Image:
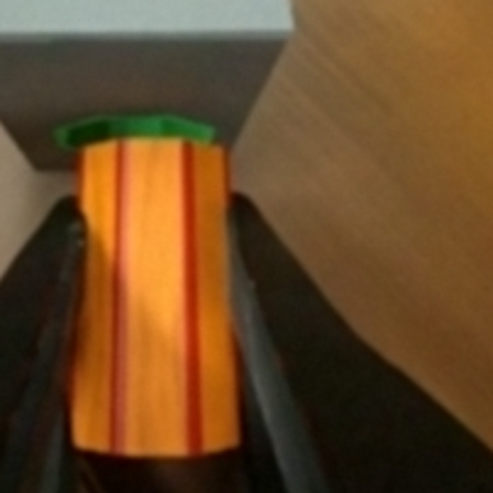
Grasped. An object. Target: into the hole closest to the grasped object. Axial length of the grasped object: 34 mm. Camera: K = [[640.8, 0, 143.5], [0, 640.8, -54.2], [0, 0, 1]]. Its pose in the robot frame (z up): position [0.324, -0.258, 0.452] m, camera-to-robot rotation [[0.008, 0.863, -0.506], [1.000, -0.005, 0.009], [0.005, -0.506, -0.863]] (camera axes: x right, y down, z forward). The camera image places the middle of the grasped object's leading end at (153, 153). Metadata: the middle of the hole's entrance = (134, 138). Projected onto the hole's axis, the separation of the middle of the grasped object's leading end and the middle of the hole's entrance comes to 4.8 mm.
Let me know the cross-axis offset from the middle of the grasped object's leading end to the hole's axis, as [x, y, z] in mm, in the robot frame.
[0.0, -3.0, -10.7]
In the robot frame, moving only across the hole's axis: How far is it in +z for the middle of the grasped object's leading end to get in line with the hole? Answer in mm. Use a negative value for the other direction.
-10.7
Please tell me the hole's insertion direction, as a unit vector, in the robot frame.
[-1.00, 0.00, 0.00]
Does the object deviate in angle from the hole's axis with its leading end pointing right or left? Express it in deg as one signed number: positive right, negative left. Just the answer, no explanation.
1
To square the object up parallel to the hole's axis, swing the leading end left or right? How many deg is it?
1 degree left
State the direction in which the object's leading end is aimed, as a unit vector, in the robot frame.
[-1.00, 0.01, 0.04]
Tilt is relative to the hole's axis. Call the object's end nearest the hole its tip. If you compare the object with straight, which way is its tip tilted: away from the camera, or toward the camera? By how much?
Toward the camera, 2 degrees
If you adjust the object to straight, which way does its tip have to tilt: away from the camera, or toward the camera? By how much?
Away from the camera, 2 degrees
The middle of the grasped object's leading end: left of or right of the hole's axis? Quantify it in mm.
3.1 mm right
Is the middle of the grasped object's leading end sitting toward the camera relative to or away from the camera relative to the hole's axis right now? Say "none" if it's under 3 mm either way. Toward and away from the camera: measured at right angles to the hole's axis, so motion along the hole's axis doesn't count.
Toward
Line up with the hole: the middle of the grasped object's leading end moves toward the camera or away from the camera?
Away
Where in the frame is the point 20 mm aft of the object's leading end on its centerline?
(154, 307)
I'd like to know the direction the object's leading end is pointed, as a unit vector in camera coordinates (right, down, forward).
[0.00, -0.88, 0.47]
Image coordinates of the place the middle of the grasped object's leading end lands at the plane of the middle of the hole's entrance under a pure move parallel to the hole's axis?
(153, 120)
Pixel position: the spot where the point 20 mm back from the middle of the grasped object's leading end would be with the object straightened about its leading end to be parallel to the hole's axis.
(156, 307)
